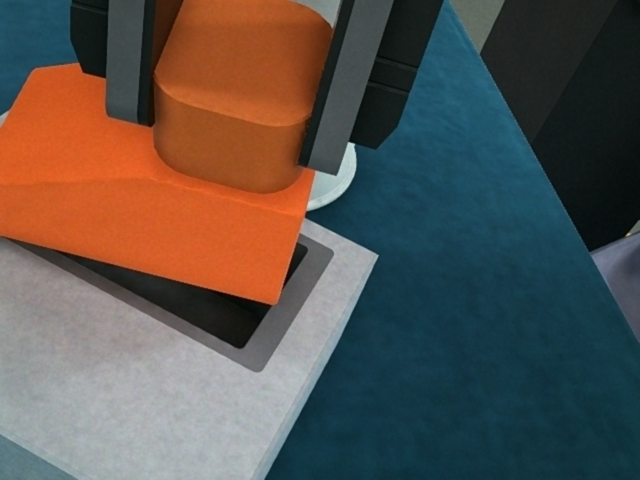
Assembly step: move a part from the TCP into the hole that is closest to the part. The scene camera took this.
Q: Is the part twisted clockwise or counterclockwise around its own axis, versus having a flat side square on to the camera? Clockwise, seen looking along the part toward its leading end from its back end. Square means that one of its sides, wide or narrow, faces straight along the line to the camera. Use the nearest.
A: Clockwise

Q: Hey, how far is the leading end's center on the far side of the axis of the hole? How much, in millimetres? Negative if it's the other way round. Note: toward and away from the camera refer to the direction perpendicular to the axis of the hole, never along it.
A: 1

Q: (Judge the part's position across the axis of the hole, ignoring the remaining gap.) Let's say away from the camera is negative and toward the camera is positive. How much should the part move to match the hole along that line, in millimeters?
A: +1 mm

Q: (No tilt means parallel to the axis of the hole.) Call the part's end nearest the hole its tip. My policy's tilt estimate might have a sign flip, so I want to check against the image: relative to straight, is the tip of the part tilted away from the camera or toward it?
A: The tip is tilted away from the camera.

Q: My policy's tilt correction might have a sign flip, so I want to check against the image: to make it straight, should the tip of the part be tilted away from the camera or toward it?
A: The tip should be tilted toward the camera.

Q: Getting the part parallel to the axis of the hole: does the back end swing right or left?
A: Right

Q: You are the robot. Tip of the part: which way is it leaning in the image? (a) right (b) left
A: a

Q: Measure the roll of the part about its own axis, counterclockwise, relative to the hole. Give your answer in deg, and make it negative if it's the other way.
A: 16

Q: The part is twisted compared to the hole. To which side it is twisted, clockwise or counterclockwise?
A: Counterclockwise

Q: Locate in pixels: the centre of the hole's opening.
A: [152, 229]

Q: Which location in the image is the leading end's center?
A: [157, 210]

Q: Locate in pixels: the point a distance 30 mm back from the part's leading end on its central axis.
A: [154, 128]

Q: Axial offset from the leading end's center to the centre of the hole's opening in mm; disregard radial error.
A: 5 mm

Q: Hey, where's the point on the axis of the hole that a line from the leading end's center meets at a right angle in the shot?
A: [153, 214]

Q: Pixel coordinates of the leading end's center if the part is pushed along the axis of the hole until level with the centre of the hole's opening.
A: [155, 225]

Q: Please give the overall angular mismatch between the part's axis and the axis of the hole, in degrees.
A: 14°
